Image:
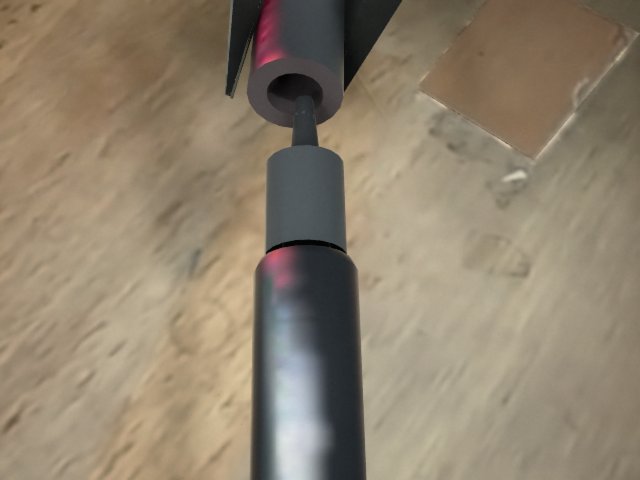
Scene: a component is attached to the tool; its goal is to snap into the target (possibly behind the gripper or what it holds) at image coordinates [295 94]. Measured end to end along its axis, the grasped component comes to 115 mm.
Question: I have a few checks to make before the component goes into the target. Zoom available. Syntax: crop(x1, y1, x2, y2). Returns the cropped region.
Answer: crop(160, 0, 450, 290)
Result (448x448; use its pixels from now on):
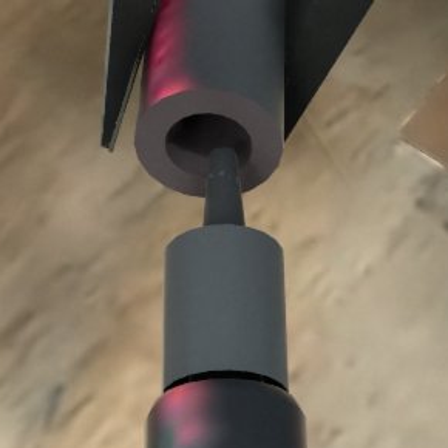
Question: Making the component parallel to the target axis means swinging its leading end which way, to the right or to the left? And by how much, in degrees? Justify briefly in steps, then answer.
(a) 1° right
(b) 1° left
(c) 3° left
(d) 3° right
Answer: Leading end at (222, 153)
20 mm back along its center line: (224, 326)
If it were straight, that would be at (214, 308)
The difference has a component of 11.8 px to the right
At about 10.76 px/mm, that's 11.8 / 10.76 = 1.1 mm
Its rear end leans asin(1.1 / 20) = 3° that way, so its leading end points to the left
Final answer: d
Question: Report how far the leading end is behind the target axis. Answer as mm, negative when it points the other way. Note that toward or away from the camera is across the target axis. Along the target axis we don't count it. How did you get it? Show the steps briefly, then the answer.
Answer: Leading end at (222, 153), target at (208, 146)
Gap along the axis ≈ 1.3 mm
Pushed straight in, it lands at (223, 144)
Its miss has a component of 2.5 px toward the viewer
Scale that way ≈ 7.14 px/mm
Offset = 2.5 / 7.14 = 0.4 mm
Final answer: -0.4
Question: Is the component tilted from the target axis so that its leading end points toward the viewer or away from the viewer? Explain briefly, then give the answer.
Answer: Leading end at (222, 153)
20 mm back along its center line: (224, 326)
If it were straight, that would be at (214, 308)
The difference has a component of 19.3 px away from the viewer
At about 6.54 px/mm, that's 19.3 / 6.54 = 3.0 mm
Its rear end leans asin(3.0 / 20) = 9° that way, so its leading end points toward the viewer
Final answer: toward
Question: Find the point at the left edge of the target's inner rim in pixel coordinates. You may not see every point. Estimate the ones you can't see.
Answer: (164, 143)
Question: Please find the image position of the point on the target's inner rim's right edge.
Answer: (252, 149)
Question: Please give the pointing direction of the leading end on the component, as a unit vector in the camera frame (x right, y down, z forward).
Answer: [-0.02, -0.90, 0.44]
